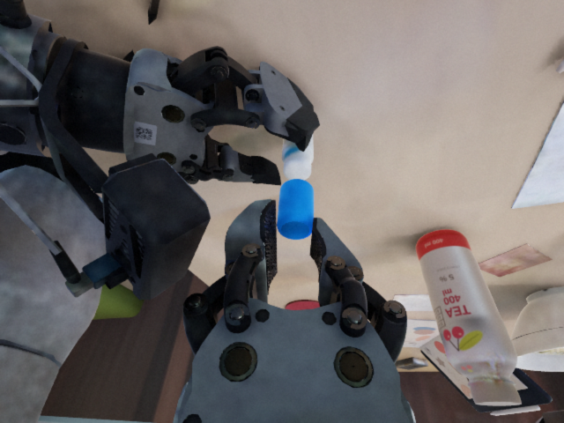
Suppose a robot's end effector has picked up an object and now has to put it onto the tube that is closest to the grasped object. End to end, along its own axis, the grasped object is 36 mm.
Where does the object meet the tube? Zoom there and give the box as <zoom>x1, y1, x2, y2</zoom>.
<zoom>250, 150, 370, 270</zoom>
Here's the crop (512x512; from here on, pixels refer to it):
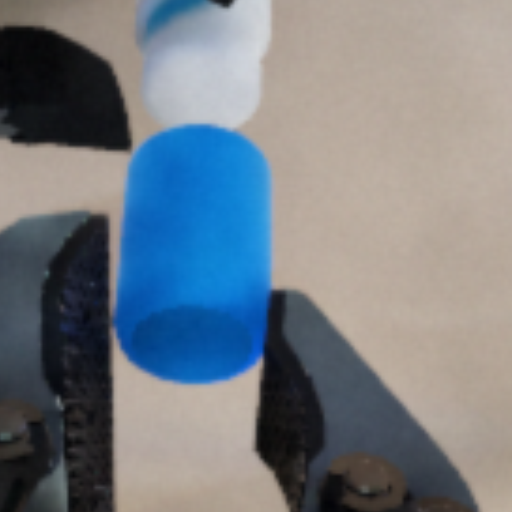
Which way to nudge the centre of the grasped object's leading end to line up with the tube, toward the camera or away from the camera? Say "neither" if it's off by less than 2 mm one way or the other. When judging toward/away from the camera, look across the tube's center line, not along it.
neither
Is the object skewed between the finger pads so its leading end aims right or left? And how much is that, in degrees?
right, 1°
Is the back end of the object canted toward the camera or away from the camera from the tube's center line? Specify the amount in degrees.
toward, 3°
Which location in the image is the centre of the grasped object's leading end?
(198, 178)
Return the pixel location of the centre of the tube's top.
(200, 96)
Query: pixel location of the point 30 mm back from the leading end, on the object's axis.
(193, 313)
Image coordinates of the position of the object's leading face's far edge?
(197, 228)
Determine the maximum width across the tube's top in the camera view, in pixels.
120 px
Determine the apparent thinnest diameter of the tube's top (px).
89 px
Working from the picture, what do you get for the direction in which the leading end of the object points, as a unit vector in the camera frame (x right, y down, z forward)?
[0.06, -0.74, 0.67]
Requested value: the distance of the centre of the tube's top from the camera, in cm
21.8 cm
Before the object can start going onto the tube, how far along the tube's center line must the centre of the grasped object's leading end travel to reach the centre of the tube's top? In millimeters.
21 mm
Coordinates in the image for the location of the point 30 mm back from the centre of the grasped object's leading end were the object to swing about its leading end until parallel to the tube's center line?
(194, 320)
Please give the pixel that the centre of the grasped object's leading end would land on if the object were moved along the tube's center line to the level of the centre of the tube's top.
(201, 94)
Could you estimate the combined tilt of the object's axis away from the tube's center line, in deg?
3°
